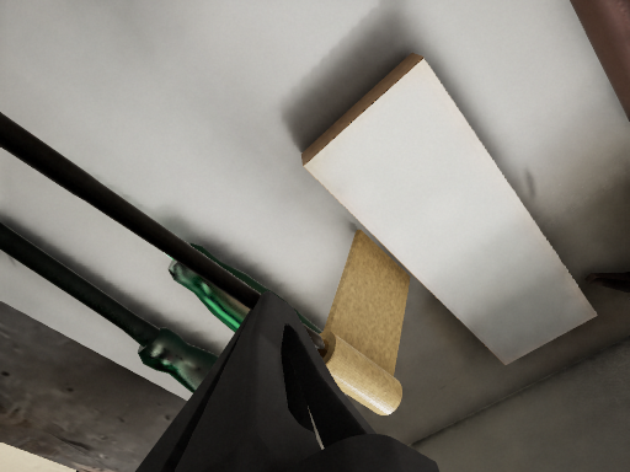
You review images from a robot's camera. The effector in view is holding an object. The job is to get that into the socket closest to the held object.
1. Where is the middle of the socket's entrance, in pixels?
(320, 350)

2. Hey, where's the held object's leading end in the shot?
(322, 346)

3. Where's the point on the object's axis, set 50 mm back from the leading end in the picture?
(230, 284)

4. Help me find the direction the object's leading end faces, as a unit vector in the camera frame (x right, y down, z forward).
[0.64, 0.58, 0.51]

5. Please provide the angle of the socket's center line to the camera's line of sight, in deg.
54 deg

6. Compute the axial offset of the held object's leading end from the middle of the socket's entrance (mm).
1 mm

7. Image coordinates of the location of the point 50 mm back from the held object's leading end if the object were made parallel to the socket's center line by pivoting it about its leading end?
(226, 279)

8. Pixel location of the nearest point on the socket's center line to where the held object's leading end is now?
(317, 348)

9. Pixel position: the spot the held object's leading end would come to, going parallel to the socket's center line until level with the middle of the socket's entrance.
(325, 348)

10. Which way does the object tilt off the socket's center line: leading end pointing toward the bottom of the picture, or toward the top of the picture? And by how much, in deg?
up, 1 deg

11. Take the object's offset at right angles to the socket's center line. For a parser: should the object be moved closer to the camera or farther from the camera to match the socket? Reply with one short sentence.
It should be moved farther from the camera.

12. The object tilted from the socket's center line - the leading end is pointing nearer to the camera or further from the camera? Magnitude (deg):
further, 6 deg
